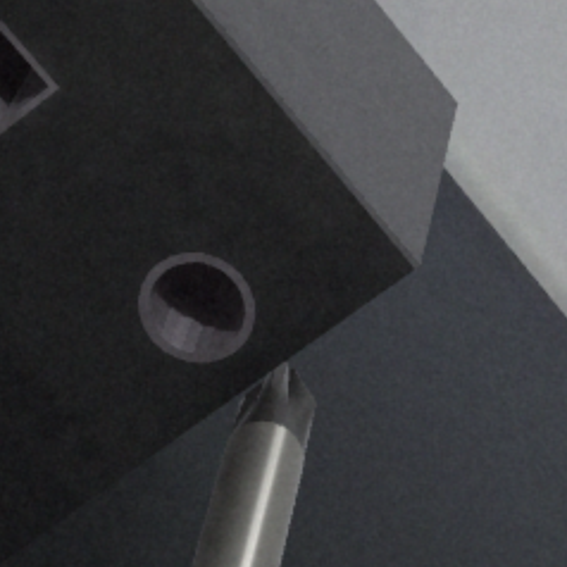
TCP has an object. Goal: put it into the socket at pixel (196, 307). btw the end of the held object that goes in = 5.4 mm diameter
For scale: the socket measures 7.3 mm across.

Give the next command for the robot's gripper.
Move the object 0.0076 m left and 0.0028 m away from the camera. Then guide it straight in.
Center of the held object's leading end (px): (286,370)
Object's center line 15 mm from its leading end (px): (260,470)
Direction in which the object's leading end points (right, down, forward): [0.09, -0.54, 0.84]
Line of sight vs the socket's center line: 26 deg
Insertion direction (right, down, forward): [0.11, -0.52, 0.85]

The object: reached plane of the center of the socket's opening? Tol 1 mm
No
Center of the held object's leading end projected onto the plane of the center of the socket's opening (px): (304,309)
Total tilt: 1 deg
